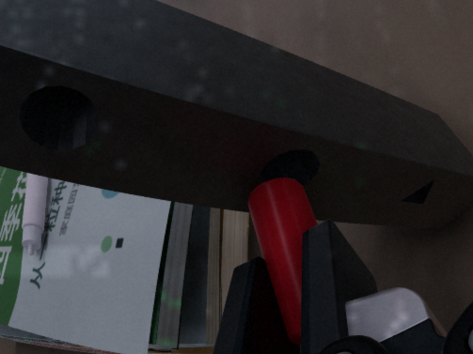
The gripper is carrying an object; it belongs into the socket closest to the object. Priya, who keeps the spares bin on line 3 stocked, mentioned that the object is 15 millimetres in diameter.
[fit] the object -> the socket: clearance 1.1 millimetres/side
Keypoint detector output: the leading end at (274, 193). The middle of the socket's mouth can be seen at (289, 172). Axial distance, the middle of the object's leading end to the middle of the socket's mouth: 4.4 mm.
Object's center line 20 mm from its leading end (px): (296, 259)
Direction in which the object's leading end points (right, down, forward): [-0.29, -0.64, 0.71]
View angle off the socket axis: 53 degrees
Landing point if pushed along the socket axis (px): (269, 180)
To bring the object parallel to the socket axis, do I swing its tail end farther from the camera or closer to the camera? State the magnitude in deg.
Closer, 1 degree
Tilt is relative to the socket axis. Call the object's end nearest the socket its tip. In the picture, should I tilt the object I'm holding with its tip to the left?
Yes
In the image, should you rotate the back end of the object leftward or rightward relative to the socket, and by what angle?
Rightward, 3°
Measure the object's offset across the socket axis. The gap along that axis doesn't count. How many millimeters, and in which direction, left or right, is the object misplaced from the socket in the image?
5.8 mm, left
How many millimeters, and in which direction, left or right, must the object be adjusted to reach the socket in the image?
5.8 mm, right
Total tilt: 3 degrees
